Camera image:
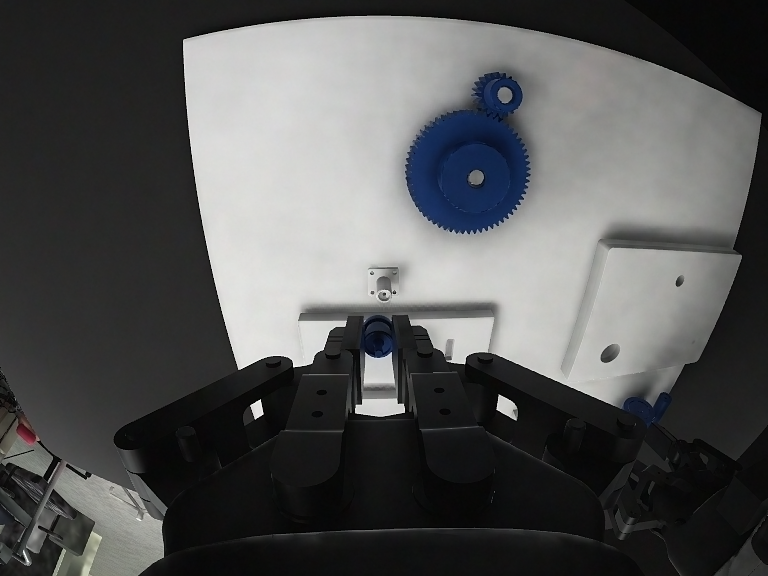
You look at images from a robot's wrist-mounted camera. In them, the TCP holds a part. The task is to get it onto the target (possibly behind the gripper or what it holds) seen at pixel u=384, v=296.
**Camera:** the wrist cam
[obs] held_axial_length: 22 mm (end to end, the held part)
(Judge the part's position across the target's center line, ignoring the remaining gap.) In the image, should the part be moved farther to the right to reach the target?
Yes

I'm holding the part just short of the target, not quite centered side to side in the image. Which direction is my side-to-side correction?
Rightward.

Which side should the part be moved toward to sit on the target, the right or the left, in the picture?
right

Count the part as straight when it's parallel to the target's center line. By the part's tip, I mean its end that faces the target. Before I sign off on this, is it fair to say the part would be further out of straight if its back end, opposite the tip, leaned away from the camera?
No

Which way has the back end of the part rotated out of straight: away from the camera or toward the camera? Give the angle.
Toward the camera, 9°

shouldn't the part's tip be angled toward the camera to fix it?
yes
